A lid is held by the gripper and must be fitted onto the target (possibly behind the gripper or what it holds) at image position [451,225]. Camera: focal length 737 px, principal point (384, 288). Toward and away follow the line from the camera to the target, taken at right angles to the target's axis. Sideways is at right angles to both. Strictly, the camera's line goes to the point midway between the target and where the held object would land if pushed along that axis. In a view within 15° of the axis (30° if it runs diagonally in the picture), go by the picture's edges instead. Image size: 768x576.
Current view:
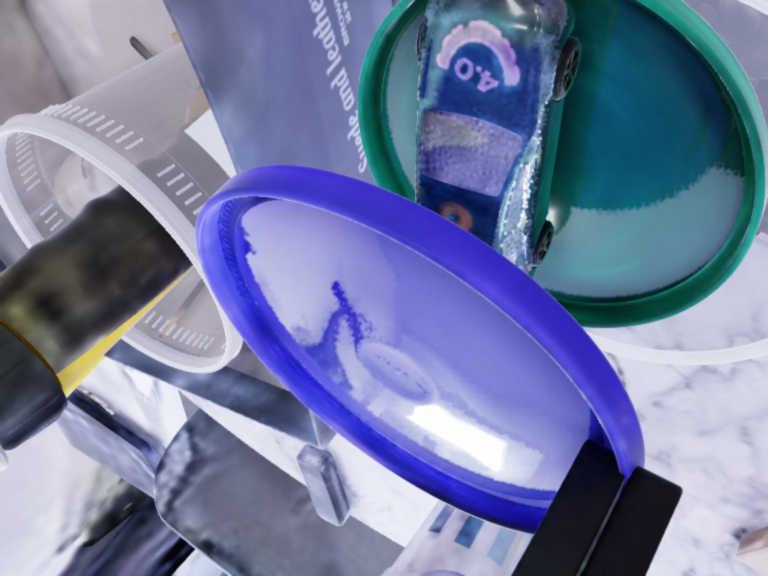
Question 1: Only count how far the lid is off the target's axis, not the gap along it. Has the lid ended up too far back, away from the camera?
Yes
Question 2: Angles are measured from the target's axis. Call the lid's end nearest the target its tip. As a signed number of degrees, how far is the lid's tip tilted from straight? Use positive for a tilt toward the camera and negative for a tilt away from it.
+7°
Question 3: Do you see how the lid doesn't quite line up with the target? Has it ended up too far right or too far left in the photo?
It's ended up too far right.
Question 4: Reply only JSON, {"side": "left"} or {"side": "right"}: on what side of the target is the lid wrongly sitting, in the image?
{"side": "right"}
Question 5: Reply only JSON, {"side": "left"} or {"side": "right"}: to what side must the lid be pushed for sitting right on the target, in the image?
{"side": "left"}
